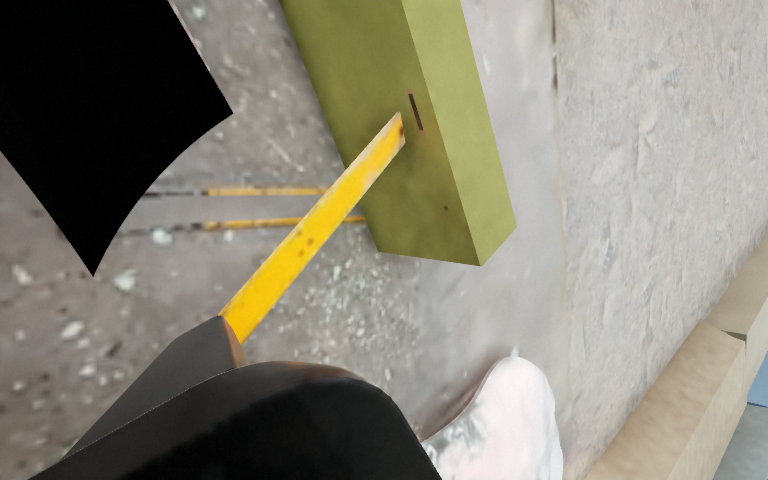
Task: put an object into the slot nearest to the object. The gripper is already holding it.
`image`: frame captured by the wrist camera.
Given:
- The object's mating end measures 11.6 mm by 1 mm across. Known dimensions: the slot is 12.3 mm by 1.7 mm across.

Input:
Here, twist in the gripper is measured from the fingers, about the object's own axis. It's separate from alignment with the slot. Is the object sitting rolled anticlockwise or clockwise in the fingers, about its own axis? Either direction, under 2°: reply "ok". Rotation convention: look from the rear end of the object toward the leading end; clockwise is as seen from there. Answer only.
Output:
clockwise

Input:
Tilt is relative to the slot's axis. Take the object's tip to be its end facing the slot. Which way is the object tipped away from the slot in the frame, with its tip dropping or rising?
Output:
rising

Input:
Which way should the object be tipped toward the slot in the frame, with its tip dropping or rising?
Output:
dropping

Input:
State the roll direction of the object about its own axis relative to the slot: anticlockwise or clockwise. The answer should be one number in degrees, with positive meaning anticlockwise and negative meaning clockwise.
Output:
-13.7

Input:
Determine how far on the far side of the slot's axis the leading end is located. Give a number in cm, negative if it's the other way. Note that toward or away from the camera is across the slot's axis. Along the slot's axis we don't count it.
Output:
0.59

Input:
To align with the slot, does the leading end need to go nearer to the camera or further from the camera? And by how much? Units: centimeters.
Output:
nearer, 0.59 cm

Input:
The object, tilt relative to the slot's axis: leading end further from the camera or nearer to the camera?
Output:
further

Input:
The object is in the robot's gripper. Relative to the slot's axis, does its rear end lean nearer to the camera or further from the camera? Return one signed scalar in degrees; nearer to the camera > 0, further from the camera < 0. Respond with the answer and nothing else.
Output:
7.6
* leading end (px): [401, 127]
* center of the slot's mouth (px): [415, 112]
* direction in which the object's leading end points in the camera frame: [0.43, -0.63, 0.64]
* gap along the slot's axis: 0.29 cm
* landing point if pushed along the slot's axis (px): [407, 123]
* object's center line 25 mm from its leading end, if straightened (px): [351, 163]
